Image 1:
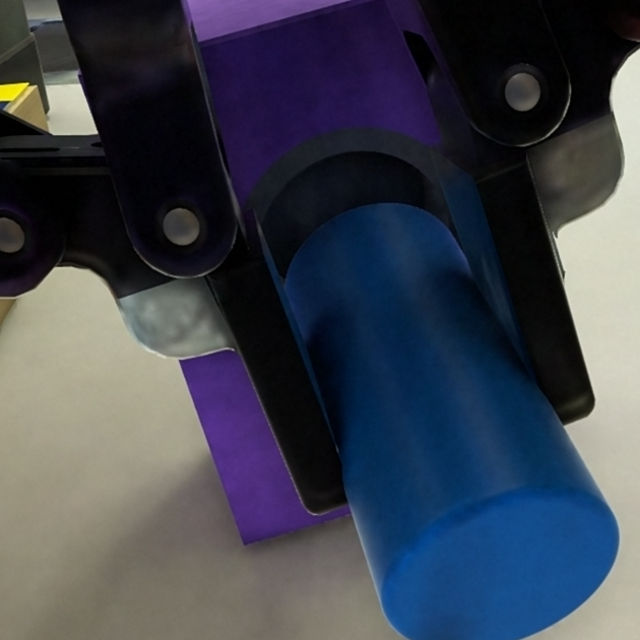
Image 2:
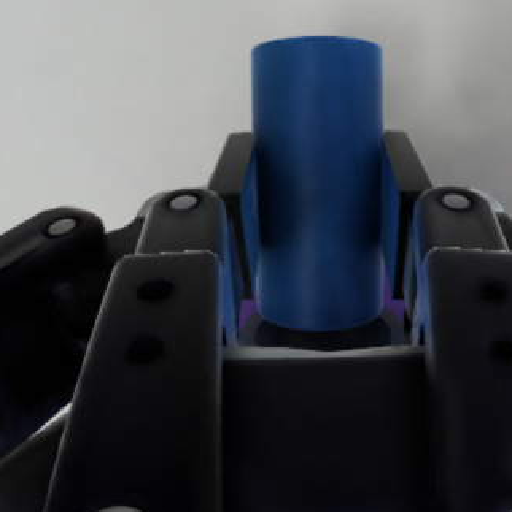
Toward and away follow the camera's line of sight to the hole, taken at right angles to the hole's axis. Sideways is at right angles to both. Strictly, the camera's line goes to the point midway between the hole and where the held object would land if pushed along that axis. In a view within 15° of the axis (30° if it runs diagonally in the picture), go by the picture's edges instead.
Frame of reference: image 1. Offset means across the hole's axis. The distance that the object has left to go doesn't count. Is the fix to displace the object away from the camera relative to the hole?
No

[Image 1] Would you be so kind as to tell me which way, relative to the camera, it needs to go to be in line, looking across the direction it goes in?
Toward the camera

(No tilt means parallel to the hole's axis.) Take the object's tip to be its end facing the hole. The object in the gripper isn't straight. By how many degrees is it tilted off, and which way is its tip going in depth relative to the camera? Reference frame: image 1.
11°, tip toward the camera
